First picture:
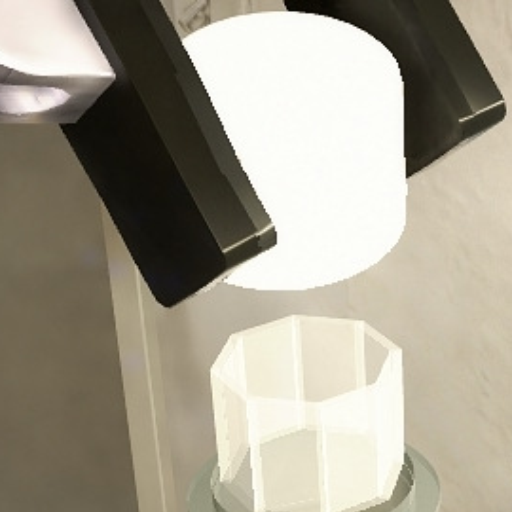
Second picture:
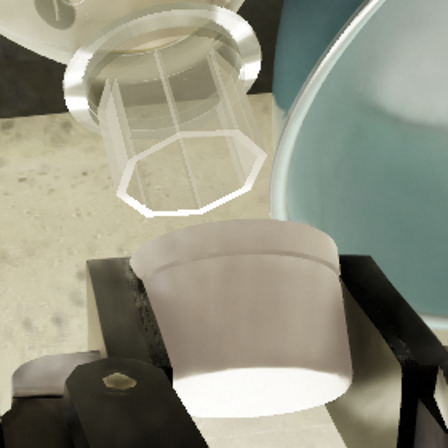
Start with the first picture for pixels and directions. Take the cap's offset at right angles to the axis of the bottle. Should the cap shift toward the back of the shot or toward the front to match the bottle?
Toward the front

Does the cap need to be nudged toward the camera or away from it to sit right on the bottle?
Toward it

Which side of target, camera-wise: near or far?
Far.

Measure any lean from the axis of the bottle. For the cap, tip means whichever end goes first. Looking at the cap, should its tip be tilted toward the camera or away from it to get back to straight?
toward

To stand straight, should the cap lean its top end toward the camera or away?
away

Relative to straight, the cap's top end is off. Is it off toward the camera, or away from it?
toward

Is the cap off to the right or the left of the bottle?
It's off to the left.
